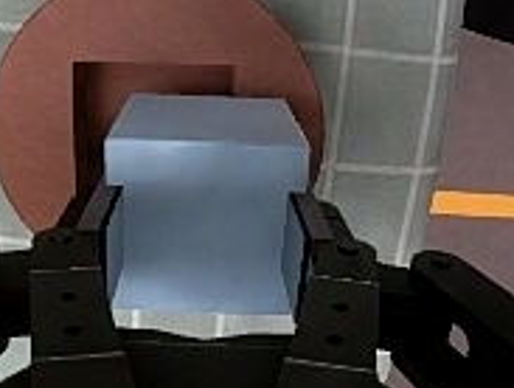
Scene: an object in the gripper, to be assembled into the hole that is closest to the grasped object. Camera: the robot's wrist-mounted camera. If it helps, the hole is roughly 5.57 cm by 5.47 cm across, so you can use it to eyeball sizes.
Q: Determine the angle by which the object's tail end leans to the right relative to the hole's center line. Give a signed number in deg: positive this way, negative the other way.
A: 0
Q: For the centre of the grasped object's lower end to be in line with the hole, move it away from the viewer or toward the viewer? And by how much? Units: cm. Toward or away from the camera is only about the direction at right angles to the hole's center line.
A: toward, 0.59 cm
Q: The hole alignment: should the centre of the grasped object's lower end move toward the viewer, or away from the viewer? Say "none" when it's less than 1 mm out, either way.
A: toward
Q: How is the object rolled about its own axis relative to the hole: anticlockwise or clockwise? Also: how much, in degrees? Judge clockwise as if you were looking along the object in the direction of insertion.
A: 0 degrees
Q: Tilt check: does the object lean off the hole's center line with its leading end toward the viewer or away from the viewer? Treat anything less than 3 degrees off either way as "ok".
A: ok
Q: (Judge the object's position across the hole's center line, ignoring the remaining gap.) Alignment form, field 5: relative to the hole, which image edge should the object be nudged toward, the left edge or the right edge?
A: Left edge
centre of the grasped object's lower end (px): (205, 167)
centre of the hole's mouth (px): (152, 141)
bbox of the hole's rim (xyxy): [71, 60, 236, 215]
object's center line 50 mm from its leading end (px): (204, 231)
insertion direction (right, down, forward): [0.00, -0.26, 0.97]
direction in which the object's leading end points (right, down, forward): [0.01, -0.25, 0.97]
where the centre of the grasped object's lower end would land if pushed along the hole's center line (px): (205, 164)
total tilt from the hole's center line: 1 degree
